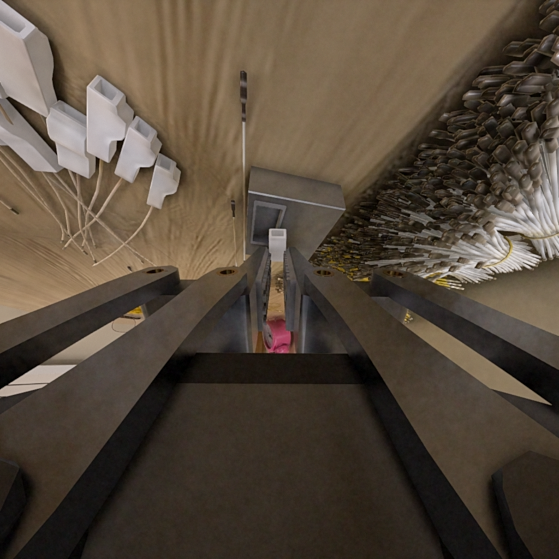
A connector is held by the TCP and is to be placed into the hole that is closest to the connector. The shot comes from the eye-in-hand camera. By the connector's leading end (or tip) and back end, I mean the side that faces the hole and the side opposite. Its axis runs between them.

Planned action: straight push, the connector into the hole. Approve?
Not yet. Turn the connector 11° clockwise, as seen from its back end. Shift the connector 8 mm left and 10 mm toward the camera. Then guide it straight in.
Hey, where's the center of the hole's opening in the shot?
[265, 227]
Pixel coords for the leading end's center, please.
[277, 242]
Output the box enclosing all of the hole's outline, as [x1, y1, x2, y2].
[252, 205, 283, 243]
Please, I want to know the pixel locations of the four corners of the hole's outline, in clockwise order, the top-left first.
[256, 205], [283, 209], [272, 243], [252, 241]
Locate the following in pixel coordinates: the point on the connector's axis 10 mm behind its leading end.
[277, 255]
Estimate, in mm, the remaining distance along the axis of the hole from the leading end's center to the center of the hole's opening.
3 mm
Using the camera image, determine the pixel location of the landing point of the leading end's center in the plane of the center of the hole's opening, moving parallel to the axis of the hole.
[277, 238]
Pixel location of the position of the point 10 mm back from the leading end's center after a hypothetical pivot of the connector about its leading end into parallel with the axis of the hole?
[277, 255]
